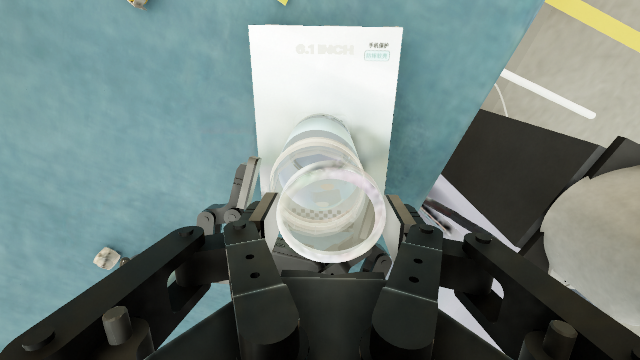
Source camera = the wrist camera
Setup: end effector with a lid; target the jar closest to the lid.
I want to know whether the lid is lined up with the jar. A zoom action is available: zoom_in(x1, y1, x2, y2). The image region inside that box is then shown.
zoom_in(200, 80, 430, 310)
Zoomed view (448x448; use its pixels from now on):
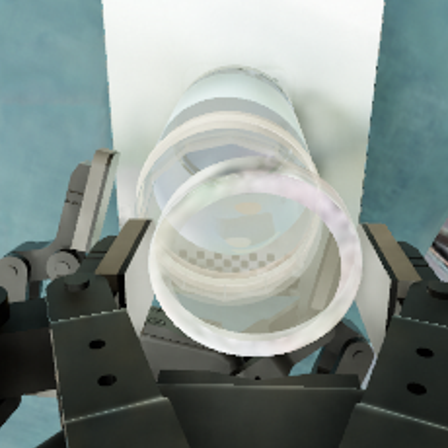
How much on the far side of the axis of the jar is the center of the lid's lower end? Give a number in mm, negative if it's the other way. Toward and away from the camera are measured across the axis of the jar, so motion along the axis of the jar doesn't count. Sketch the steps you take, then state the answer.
Leading end at [254, 251], jar at [227, 223]
Gap along the axis ≈ 1.5 mm
Pushed straight on, it lands at [254, 249]
Its miss has a component of 25.7 px away from the camera
Scale that way ≈ 3.23 px/mm
Offset = 25.7 / 3.23 = 8.0 mm
Answer: 8.0
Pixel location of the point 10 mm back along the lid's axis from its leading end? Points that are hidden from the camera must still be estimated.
[255, 270]
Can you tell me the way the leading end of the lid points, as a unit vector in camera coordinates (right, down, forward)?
[0.02, -0.39, 0.92]
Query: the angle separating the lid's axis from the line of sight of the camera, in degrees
29 degrees
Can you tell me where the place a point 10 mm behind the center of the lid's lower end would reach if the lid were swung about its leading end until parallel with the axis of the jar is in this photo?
[255, 270]
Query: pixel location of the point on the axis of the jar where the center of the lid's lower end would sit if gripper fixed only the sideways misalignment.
[227, 225]
